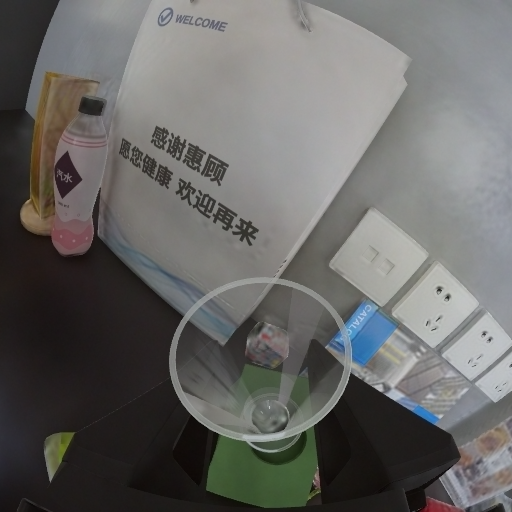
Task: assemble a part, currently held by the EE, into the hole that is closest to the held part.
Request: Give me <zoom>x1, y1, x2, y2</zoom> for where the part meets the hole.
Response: <zoom>190, 310, 370, 490</zoom>
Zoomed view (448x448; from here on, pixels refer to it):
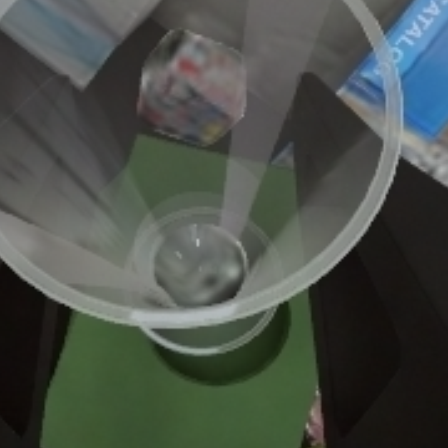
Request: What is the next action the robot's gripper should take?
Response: Tilt the part's back end 4° toward the bottom of the picture, pivoting on its leading end. Shift the part 4.9 mm to the right and 12.4 mm toward the bottom of the picture. Then slide it straight in.
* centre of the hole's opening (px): x=217, y=319
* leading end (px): x=202, y=280
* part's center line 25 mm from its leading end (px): x=200, y=267
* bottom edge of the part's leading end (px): x=203, y=355
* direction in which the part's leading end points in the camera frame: [0.08, 0.72, 0.69]
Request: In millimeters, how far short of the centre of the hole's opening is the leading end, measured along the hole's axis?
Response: Hard to tell from nearly end-on: roughly 20 to 44 mm. A side view would help.
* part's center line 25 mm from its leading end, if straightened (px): x=202, y=274
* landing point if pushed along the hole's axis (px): x=202, y=286
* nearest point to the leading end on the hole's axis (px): x=219, y=319
